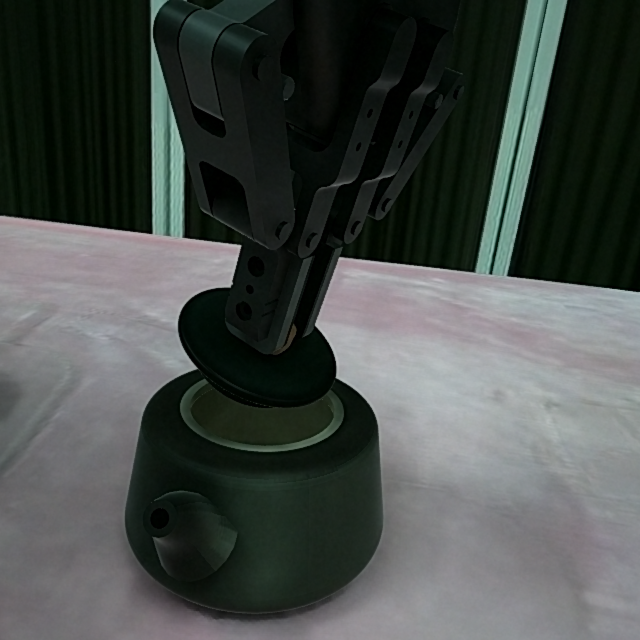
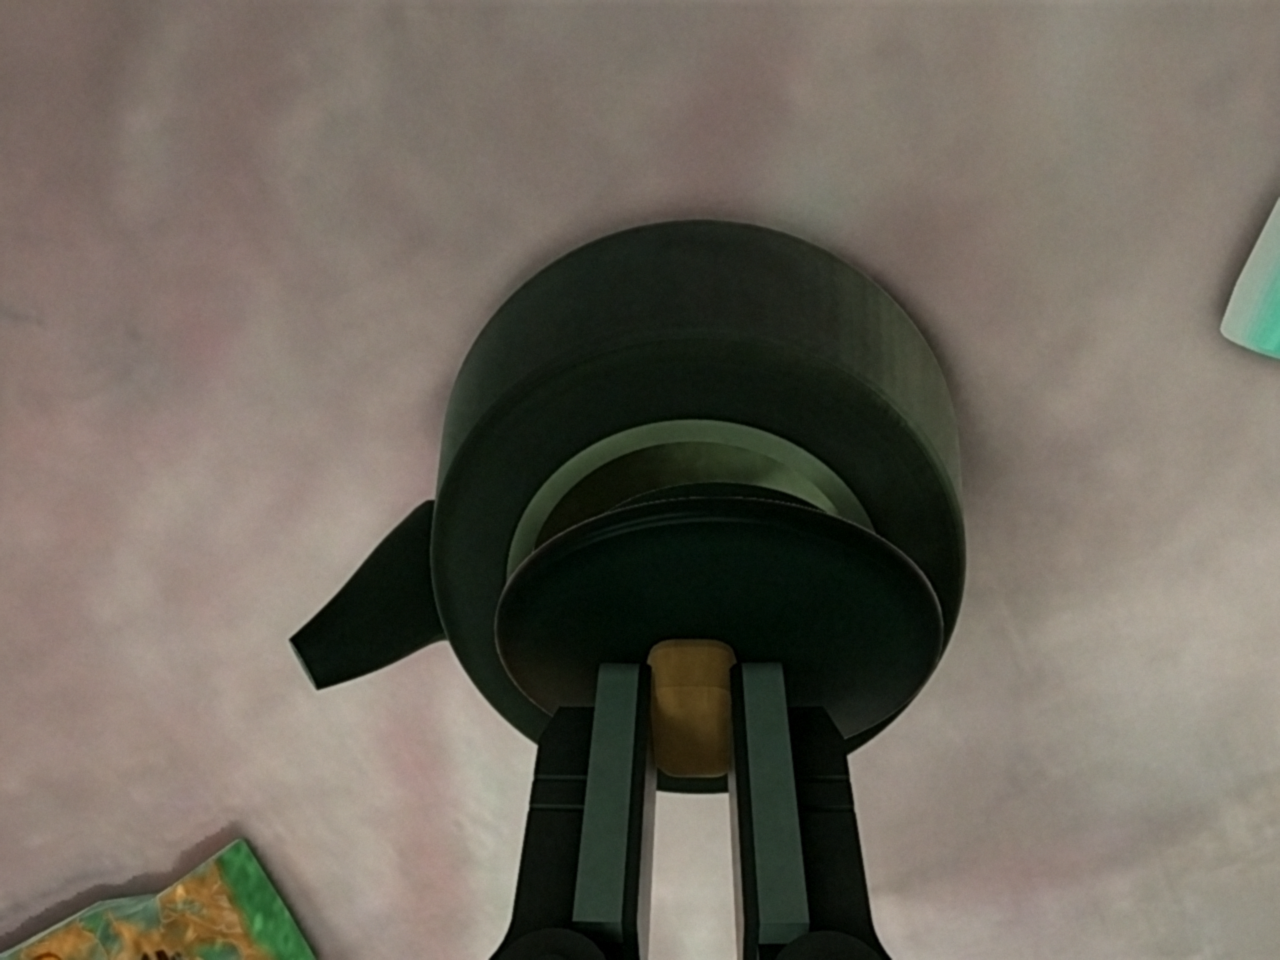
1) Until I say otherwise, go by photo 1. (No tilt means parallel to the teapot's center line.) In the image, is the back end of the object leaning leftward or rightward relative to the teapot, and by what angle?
Rightward, 18.9°

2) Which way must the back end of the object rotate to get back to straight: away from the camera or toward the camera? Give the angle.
Away from the camera, 14.5°

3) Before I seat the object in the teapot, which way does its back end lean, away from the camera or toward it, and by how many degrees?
Toward the camera, by 14.5 degrees.

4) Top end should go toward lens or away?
away

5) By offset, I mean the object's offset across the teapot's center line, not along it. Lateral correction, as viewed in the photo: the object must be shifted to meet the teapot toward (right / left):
Right

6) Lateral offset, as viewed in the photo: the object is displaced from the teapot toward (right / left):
Left

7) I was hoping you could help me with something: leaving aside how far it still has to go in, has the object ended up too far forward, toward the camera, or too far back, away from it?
back
